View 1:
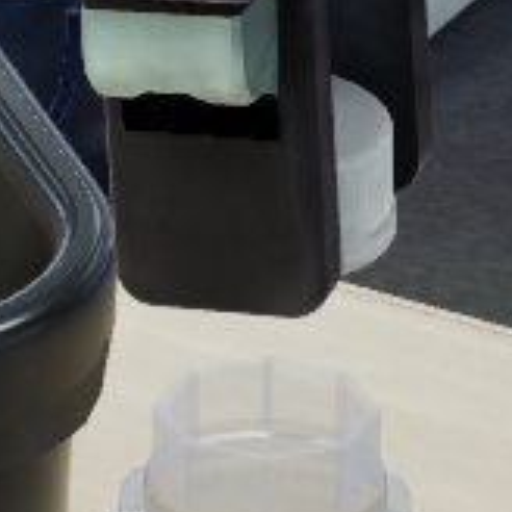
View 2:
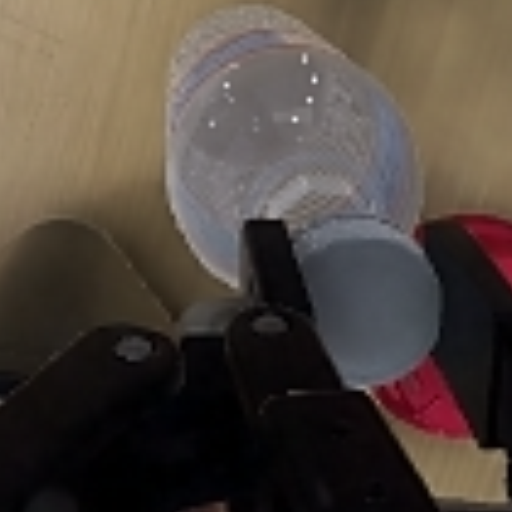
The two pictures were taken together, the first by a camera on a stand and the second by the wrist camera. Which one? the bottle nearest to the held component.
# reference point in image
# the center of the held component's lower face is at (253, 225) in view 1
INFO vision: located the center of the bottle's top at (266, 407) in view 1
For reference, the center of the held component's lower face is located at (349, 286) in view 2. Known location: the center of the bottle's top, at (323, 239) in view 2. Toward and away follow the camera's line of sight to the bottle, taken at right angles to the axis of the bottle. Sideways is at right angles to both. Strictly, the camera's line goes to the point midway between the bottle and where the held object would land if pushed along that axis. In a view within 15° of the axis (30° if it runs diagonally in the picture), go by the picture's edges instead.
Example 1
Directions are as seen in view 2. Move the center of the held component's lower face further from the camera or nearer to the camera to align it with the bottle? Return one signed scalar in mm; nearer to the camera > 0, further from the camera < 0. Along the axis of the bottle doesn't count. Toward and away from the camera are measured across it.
2
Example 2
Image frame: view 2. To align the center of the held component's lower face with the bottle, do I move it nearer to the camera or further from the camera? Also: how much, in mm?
Nearer, 2 mm
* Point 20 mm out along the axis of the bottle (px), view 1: (269, 233)
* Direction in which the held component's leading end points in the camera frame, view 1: [-0.01, 0.88, 0.47]
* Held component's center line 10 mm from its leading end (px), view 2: (360, 308)
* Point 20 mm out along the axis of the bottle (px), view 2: (341, 276)
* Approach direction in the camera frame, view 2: [0.01, -0.16, 0.99]
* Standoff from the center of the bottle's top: 21 mm
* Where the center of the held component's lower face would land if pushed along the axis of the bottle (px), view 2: (329, 245)
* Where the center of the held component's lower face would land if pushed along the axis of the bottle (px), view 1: (250, 411)
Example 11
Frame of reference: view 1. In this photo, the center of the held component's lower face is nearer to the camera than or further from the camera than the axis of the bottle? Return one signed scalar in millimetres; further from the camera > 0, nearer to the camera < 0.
-1
